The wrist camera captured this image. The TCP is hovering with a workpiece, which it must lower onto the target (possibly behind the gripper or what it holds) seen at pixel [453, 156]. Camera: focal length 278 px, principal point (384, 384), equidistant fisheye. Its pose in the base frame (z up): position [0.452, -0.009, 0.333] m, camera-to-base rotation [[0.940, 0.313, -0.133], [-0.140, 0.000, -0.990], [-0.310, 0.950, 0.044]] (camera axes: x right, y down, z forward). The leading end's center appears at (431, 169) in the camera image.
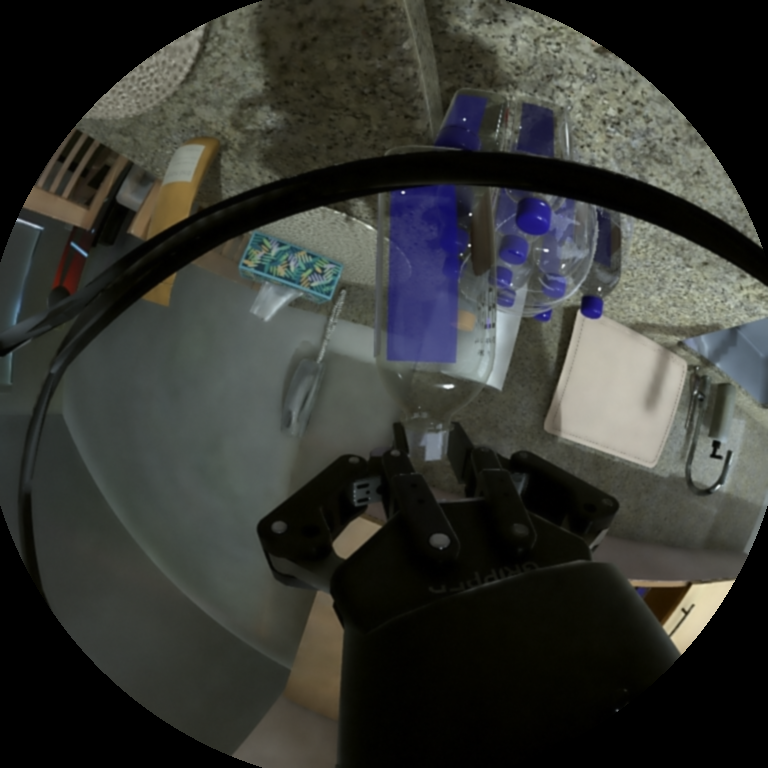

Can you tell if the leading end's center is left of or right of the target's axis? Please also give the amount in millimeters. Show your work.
Leading end at (431, 169), target at (453, 156)
Gap along the axis ≈ 19.6 mm
Pushed straight on, it lands at (438, 151)
Its miss has a component of 16.0 px left
Scale that way ≈ 1.52 px/mm
Offset = 16.0 / 1.52 = 10.5 mm
=> Left, 10.5 mm
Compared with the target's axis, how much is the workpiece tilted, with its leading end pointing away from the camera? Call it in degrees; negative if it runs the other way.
-6
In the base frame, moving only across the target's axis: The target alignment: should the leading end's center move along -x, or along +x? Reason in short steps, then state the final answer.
Move right ≈ 10.6 mm, along [0.98, -0.19, 0.00]
Move farther from the camera ≈ -0.5 mm, along [-0.19, -0.98, 0.00]
x: 10.6 × 0.98 + -0.5 × -0.19 = 10.5 mm
=> +x
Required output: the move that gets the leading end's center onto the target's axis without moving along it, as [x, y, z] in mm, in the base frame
[10.5, -1.5, 0.0]
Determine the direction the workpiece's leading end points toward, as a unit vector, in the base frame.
[-0.26, 0.15, -0.95]
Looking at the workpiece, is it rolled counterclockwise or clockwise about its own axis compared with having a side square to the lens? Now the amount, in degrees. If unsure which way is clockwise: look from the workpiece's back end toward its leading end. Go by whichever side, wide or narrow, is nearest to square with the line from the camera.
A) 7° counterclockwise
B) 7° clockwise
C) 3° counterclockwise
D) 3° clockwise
B
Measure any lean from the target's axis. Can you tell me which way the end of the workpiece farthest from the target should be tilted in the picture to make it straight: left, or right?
Left
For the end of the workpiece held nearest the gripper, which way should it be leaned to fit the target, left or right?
left
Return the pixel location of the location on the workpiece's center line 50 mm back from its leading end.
(433, 237)
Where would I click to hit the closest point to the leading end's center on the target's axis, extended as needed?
(447, 174)
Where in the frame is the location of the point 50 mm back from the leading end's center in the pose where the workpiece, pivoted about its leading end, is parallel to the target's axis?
(409, 228)
